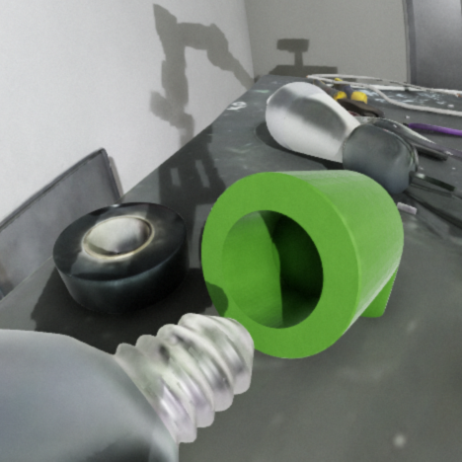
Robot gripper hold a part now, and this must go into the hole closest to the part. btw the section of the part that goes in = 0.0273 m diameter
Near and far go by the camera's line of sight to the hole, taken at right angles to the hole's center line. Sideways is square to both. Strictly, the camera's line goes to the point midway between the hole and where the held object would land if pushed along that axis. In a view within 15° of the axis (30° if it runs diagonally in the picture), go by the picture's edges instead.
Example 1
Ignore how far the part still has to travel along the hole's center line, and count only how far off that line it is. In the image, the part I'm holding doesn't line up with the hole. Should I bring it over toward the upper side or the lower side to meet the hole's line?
upper
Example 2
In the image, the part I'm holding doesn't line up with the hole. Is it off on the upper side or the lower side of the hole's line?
lower
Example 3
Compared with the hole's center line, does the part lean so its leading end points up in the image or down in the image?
Up
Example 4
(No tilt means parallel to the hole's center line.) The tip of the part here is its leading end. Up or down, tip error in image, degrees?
Up 9°
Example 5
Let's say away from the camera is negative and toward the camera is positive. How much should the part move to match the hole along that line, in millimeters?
-10 mm
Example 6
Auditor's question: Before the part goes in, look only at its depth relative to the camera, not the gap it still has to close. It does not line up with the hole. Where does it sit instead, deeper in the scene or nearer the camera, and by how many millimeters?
Nearer the camera, 10 mm
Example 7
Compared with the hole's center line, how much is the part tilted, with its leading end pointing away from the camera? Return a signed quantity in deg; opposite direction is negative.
-9
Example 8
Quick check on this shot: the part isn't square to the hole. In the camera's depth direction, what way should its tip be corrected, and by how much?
Away from the camera, 9°
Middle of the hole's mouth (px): x=266, y=271
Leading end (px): x=240, y=333
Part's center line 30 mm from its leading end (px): x=83, y=432
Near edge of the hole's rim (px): x=314, y=242
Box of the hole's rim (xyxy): [221, 210, 323, 328]
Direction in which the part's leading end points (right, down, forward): [0.76, -0.25, 0.60]
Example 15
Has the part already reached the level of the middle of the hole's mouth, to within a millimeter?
No
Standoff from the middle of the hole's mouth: 25 mm
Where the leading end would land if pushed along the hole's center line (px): x=311, y=290
